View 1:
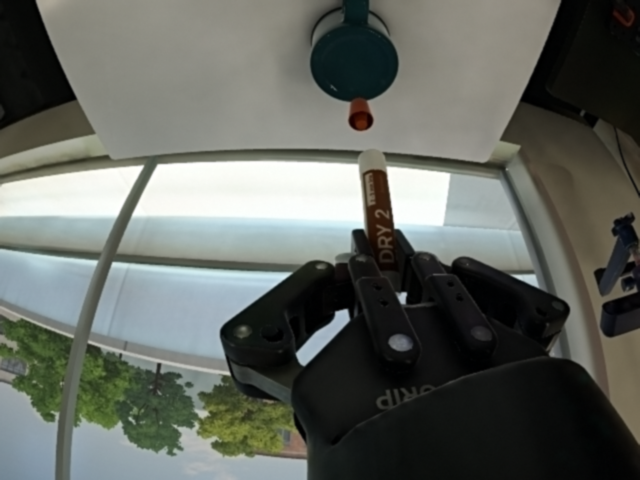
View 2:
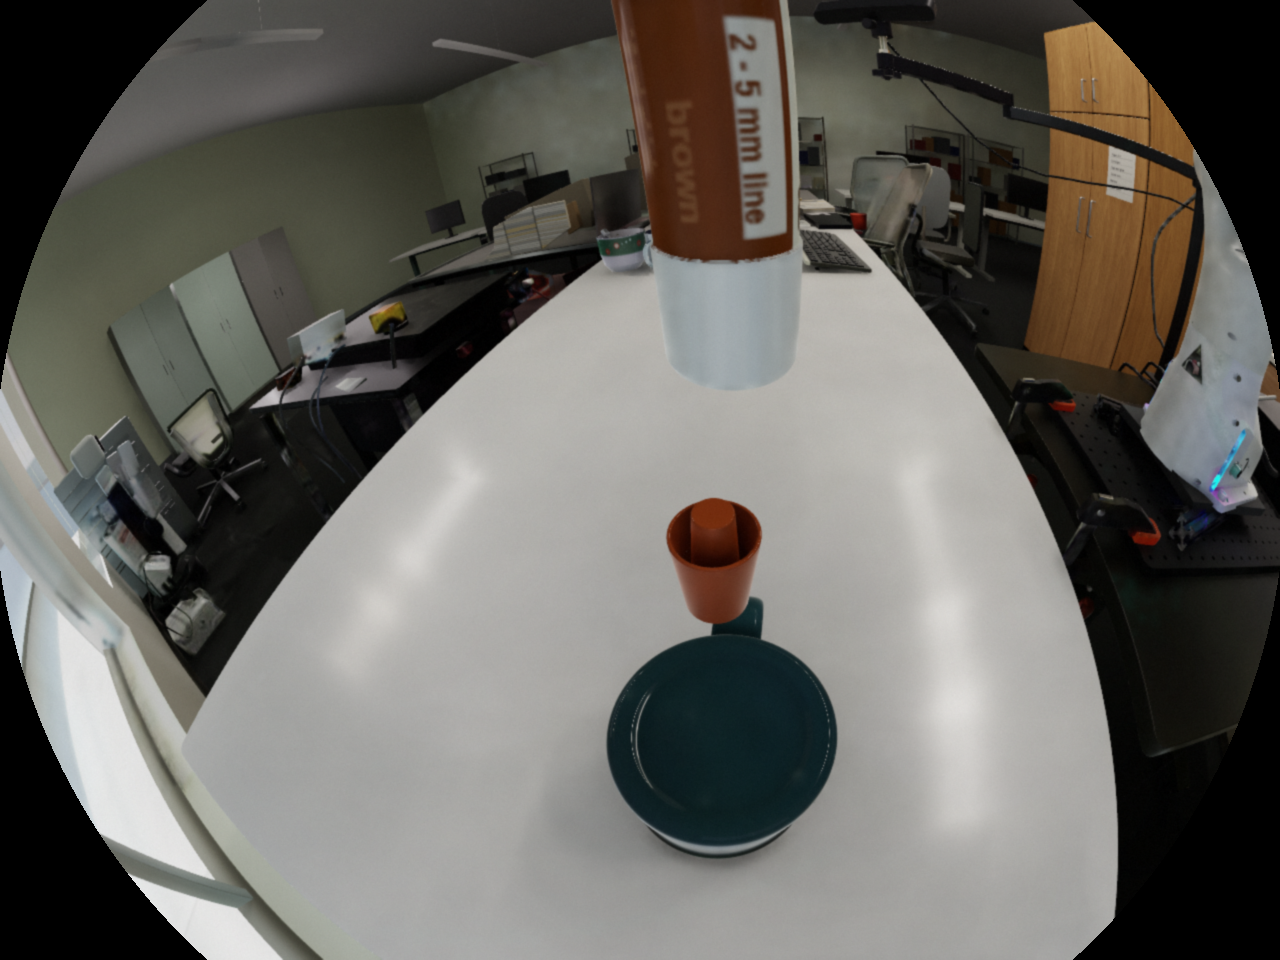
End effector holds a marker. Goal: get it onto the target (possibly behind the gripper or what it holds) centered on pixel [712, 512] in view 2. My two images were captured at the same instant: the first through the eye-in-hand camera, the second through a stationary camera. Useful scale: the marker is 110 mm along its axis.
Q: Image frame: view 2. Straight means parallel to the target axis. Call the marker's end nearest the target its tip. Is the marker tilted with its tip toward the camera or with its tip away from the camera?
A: It's tilted 8° with its tip away from the camera.
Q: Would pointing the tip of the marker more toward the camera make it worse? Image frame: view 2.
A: No
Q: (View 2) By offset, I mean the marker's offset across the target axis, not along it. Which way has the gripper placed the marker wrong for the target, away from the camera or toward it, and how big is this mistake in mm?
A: Toward the camera, 3.2 mm.
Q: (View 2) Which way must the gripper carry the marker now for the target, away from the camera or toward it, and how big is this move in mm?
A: Away from the camera, 3.2 mm.
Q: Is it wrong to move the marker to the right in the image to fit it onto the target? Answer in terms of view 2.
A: Yes
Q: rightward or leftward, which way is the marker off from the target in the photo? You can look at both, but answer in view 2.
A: rightward
